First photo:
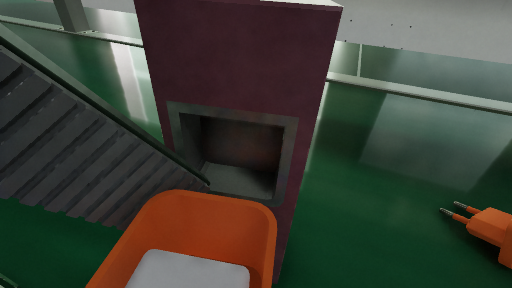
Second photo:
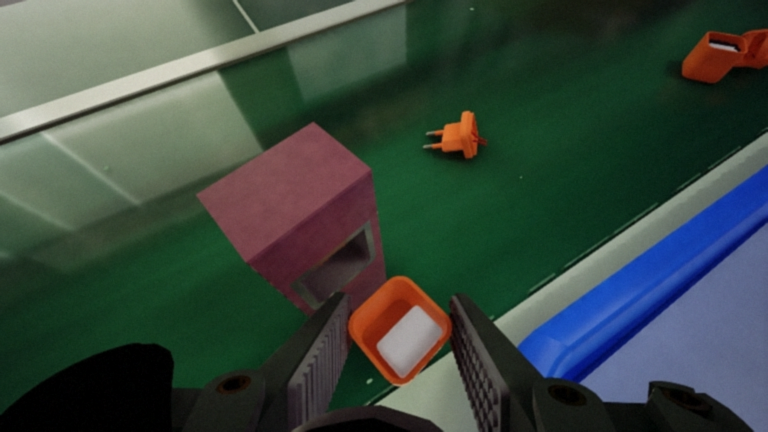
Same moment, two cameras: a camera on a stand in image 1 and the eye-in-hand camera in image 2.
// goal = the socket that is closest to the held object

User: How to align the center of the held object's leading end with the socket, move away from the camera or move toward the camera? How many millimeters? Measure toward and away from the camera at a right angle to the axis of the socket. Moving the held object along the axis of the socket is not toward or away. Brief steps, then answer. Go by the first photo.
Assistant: The first photo: leading end at (219, 231), socket at (231, 160)
The second photo: leading end at (375, 305), socket at (340, 269)
Let g be the gap along the axis, d the offset away from the first photo's camera, and s the offset to the right in the first photo
s ≈ 4.4 mm
In the first photo it looks 20.9 mm out along the axis: 0.67 g + 0.74 d - 0.03 s = 20.9
In the second photo it looks 23.1 mm out along the axis: 0.92 g + 0.37 d + 0.14 s = 23.1
Solving: g = 20.5 mm, d = 9.9 mm
Final answer: toward, 9.9 mm
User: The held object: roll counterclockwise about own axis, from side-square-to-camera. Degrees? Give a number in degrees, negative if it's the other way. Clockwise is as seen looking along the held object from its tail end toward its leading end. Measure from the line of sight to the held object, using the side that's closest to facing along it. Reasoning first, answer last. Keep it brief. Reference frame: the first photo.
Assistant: Across its leading end, its midline runs from (176, 223) to (264, 239)
Square to the camera, that would run from (176, 217) to (262, 245)
So it's rolled about 13° counterclockwise
Final answer: 13
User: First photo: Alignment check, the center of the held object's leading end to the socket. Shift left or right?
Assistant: left
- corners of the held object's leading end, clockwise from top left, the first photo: (167, 187), (269, 203), (261, 266), (183, 251)
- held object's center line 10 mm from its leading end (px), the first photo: (208, 264)
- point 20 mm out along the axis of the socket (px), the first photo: (212, 205)
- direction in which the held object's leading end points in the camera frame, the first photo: [0.16, -0.57, 0.81]
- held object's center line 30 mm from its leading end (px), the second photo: (422, 357)
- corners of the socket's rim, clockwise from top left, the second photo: (299, 281), (364, 228), (371, 259), (319, 304)
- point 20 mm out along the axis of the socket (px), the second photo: (369, 300)
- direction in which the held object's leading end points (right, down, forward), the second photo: [-0.68, -0.61, 0.41]
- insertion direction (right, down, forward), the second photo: [-0.68, -0.60, 0.41]
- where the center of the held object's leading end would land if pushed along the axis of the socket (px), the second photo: (347, 275)
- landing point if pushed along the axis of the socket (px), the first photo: (235, 183)
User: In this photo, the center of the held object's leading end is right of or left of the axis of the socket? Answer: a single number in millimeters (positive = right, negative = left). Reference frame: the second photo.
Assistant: 0.4
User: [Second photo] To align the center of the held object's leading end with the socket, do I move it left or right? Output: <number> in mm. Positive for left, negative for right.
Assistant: 0.4
